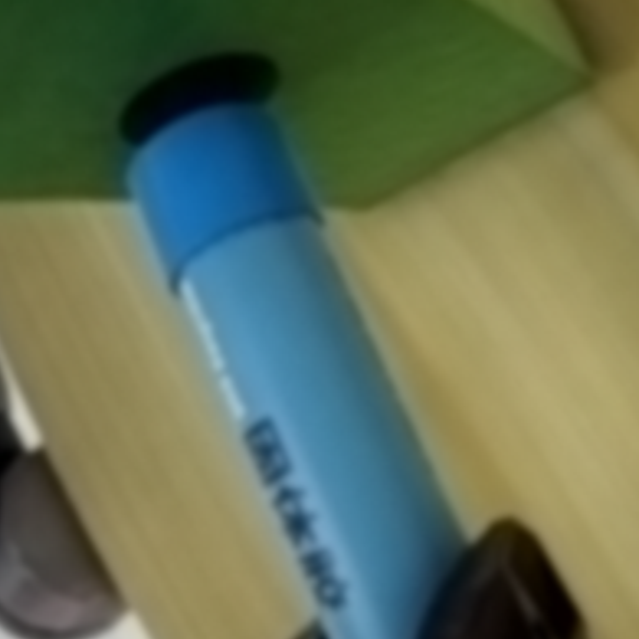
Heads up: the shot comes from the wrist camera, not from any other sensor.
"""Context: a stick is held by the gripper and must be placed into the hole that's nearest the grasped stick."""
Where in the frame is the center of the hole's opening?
(200, 103)
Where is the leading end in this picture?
(203, 153)
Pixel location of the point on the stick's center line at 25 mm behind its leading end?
(258, 283)
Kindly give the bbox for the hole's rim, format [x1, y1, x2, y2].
[118, 52, 281, 148]
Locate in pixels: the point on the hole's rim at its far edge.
(211, 136)
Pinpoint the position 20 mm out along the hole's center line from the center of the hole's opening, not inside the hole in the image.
(239, 208)
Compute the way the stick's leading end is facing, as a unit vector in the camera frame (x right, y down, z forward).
[-0.42, -0.90, 0.11]
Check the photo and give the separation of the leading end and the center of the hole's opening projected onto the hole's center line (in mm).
8
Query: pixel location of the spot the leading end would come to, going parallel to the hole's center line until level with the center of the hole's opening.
(189, 116)
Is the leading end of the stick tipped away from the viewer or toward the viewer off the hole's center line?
Away
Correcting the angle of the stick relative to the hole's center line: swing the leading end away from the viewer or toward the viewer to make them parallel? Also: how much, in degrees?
6 degrees toward
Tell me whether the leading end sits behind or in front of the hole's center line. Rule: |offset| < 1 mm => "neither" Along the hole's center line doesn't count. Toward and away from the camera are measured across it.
Behind
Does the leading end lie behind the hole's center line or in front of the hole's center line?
Behind
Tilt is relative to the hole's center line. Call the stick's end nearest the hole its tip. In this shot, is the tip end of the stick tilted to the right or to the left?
It's tilted to the left.
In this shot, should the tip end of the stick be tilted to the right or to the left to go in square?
It should be tilted to the right.
